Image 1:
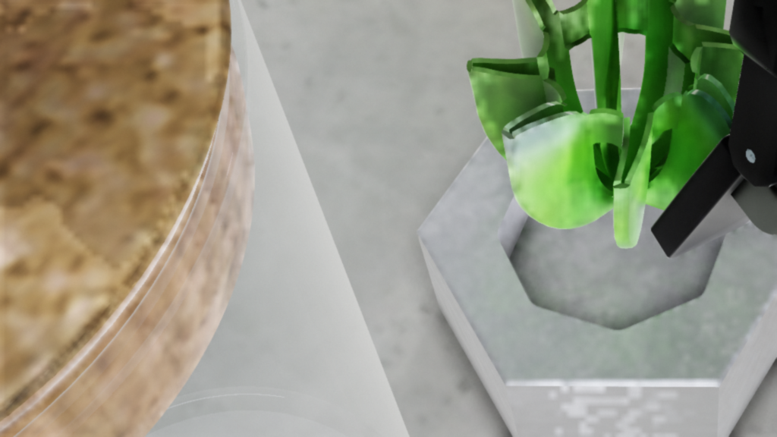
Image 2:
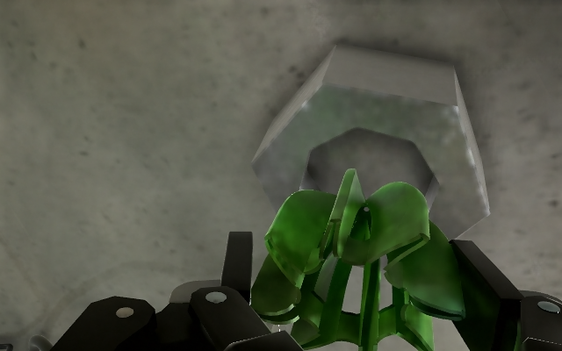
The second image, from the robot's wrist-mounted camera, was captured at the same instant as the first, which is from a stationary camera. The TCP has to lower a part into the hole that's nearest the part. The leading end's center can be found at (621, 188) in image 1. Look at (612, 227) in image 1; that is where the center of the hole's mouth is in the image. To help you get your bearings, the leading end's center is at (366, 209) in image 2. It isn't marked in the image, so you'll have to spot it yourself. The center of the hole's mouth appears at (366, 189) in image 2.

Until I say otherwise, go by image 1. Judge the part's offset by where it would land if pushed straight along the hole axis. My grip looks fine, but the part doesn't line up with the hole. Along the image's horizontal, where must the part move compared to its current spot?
To the left of it.
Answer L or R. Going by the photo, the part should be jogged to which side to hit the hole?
L
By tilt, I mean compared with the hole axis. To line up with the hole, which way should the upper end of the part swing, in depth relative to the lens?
Toward the lens
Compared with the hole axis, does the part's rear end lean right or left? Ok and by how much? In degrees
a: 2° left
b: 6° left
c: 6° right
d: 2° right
d
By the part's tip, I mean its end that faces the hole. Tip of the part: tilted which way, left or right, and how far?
2° to the left
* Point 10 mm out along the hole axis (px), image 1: (610, 204)
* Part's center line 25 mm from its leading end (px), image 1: (620, 121)
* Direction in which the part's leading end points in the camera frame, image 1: [0.14, 0.54, 0.83]
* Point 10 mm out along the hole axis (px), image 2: (364, 204)
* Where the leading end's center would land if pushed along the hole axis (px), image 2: (370, 184)
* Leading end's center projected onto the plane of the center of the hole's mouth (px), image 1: (623, 225)
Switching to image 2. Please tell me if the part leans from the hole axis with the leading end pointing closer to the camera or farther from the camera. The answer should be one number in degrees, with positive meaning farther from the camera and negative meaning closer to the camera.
2
